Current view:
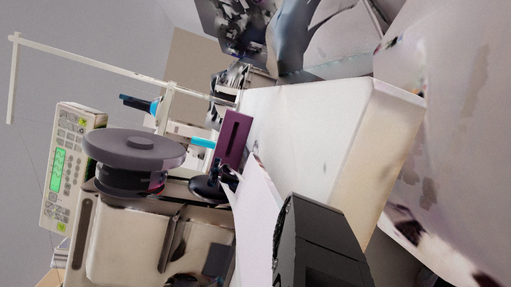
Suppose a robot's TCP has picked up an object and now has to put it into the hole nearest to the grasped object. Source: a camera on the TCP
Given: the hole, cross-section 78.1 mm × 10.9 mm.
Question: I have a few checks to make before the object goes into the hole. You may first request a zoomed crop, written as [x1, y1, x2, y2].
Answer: [110, 7, 390, 287]
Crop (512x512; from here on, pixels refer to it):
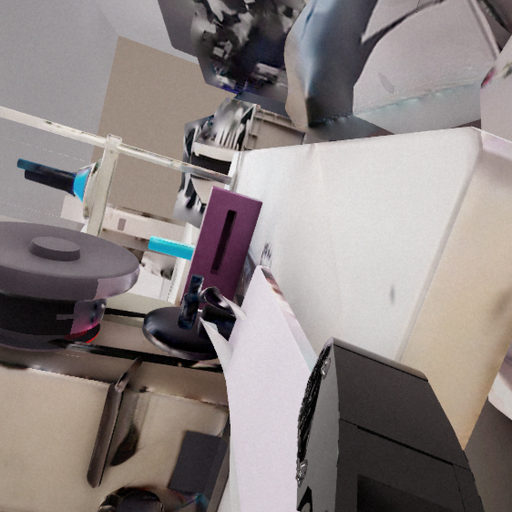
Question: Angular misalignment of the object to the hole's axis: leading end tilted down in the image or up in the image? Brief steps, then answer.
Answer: Leading end at (245, 311)
50 mm back along its center line: (254, 346)
If it were straight, that would be at (254, 343)
The difference has a component of 3.1 px down in the image
At about 1.52 px/mm, that's 3.1 / 1.52 = 2.0 mm
Its tail end leans asin(2.0 / 50) = 2° that way, so its leading end points up in the image
So: Up
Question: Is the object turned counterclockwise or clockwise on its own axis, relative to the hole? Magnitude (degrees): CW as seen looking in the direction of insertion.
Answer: Clockwise, 2°
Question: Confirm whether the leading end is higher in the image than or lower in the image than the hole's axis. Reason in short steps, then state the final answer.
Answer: Leading end at (245, 311), hole at (223, 243)
Gap along the axis ≈ 179.2 mm
Pushed straight in, it lands at (228, 252)
Its miss has a component of 9.5 px down in the image
Scale that way ≈ 0.84 px/mm
Offset = 9.5 / 0.84 = 11.3 mm
So: Lower
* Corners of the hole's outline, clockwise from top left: (228, 209), (237, 211), (218, 275), (209, 273)
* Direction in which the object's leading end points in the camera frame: [-0.17, -0.27, 0.95]
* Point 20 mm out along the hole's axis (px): (224, 247)
